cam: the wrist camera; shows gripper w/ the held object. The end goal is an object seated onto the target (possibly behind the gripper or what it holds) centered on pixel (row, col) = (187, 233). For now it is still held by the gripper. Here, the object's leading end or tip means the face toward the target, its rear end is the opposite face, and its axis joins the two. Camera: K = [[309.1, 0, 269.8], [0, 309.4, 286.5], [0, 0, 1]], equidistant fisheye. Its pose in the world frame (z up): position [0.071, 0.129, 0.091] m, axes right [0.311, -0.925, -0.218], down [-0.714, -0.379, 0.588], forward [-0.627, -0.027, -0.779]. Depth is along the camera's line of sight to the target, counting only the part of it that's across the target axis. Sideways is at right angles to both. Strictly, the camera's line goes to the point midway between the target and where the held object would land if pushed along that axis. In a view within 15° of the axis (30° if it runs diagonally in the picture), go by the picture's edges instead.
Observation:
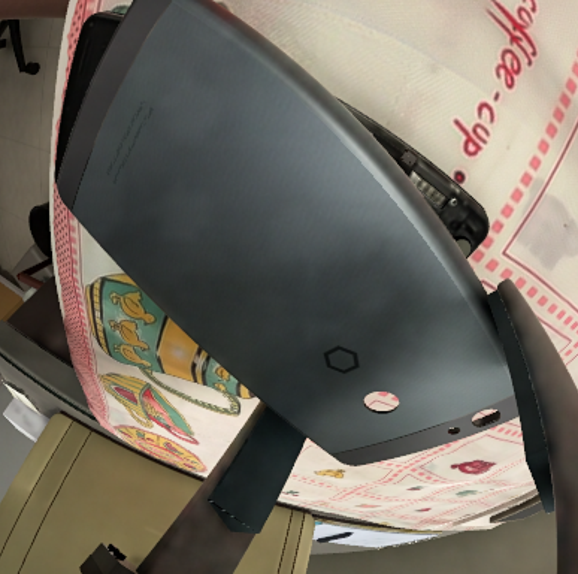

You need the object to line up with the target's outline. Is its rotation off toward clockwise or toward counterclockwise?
It's off toward clockwise.
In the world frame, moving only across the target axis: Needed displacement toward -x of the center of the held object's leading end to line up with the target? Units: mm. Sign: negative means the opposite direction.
-8.5
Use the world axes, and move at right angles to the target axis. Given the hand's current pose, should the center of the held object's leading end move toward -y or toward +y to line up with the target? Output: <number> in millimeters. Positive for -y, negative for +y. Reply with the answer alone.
-24.7
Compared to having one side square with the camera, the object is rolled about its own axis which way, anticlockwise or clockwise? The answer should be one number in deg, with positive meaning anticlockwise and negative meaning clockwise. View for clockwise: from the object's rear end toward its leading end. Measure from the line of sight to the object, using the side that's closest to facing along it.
-19
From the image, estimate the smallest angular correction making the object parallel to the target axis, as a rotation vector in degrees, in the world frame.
[8, -1, 0]
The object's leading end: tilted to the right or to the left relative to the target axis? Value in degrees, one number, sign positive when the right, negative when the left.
8
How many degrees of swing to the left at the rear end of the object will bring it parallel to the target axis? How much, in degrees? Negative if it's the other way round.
-8
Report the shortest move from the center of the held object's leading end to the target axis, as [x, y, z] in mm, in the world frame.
[8.5, 24.7, 0.0]
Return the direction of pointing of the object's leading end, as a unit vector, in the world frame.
[-0.02, -0.14, -0.99]
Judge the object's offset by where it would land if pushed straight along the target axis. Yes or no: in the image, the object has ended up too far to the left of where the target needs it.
No
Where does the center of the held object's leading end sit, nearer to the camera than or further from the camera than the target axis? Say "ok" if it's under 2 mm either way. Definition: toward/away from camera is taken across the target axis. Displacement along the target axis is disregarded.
Further
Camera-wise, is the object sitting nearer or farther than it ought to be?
farther
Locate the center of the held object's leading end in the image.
(287, 283)
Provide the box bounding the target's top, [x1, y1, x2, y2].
[51, 9, 499, 359]
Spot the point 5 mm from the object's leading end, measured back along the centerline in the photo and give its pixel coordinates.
(281, 294)
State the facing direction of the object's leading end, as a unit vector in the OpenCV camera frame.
[0.34, -0.52, 0.78]
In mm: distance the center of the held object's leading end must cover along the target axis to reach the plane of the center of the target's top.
22.6 mm
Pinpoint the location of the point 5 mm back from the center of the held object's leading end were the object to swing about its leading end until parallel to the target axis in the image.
(283, 295)
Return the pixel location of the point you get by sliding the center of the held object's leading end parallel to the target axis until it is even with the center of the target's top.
(300, 240)
